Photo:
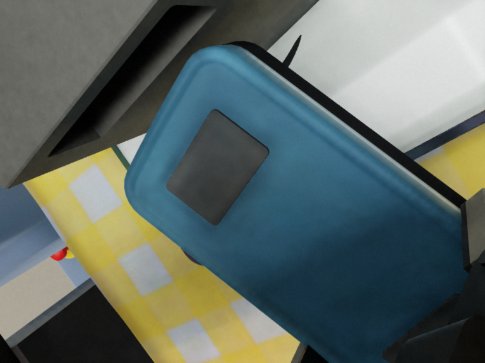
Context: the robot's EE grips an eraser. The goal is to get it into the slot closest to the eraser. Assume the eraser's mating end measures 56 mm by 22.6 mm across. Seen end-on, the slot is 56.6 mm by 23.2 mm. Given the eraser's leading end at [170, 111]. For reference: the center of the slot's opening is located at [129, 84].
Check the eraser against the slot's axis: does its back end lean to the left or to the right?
right
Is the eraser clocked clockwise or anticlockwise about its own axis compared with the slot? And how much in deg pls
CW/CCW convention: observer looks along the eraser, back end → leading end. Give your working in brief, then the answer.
Across its leading end, its midline runs from [138, 169] to [208, 43]
Matched to the slot, that would run from [139, 168] to [208, 43]
So it's rolled about 1° clockwise
So: clockwise, 1 deg
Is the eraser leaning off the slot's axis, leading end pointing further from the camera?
yes
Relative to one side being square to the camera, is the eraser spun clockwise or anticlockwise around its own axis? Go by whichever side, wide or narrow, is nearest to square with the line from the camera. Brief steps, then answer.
Across its leading end, its midline runs from [138, 169] to [208, 43]
Square to the camera, that would run from [122, 174] to [219, 48]
So it's rolled about 28° anticlockwise
So: anticlockwise
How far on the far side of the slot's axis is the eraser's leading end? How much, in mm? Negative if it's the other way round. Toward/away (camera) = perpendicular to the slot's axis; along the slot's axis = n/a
11.9
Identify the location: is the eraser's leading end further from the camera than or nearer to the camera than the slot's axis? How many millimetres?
further, 11.9 mm
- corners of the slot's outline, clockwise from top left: [171, 4], [220, 5], [101, 137], [45, 158]
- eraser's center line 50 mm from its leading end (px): [311, 220]
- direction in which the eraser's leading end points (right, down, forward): [-0.79, -0.61, 0.07]
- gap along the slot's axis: 9.5 mm
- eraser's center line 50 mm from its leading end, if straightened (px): [281, 249]
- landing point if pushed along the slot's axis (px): [149, 85]
